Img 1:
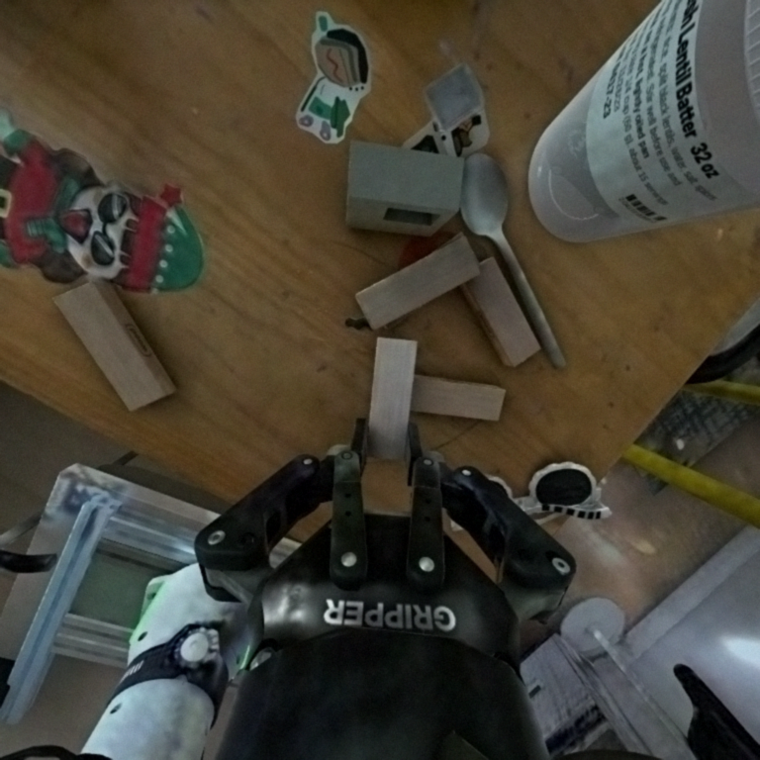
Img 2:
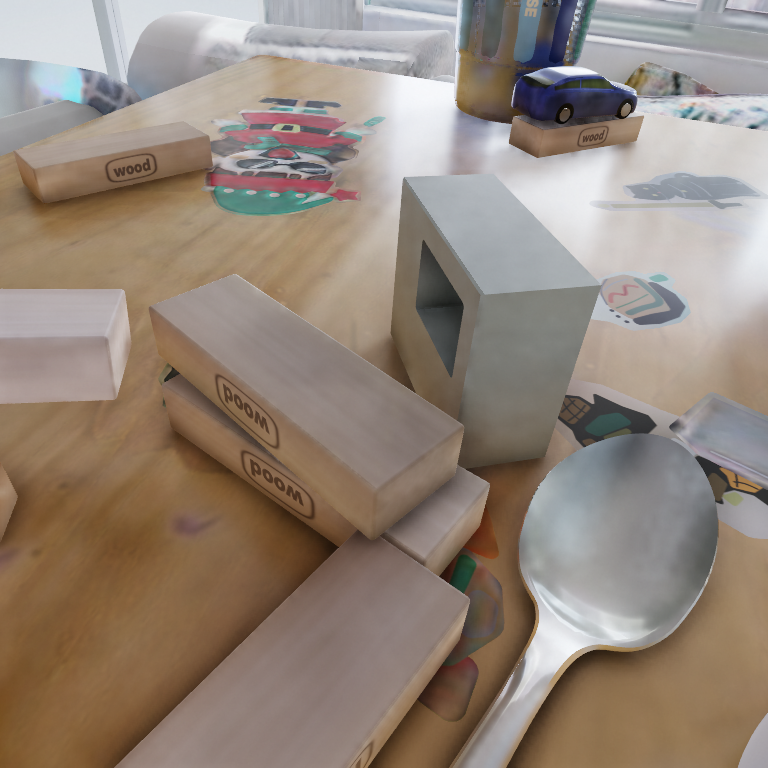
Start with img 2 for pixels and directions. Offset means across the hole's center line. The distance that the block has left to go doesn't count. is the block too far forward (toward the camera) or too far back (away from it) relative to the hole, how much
too far back, 2.9 mm
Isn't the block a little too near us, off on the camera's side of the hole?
No
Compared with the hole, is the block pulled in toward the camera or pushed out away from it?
Pushed out
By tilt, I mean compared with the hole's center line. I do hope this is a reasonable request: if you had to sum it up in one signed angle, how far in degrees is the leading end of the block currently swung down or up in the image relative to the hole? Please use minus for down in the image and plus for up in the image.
-4°
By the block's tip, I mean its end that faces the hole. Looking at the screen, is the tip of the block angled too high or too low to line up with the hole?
Too low
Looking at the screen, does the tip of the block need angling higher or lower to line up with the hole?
Higher
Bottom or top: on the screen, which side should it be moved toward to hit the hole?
top
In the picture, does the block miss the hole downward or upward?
It misses downward in the picture.
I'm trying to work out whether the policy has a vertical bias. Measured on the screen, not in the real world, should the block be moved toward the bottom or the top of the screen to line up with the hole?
Top
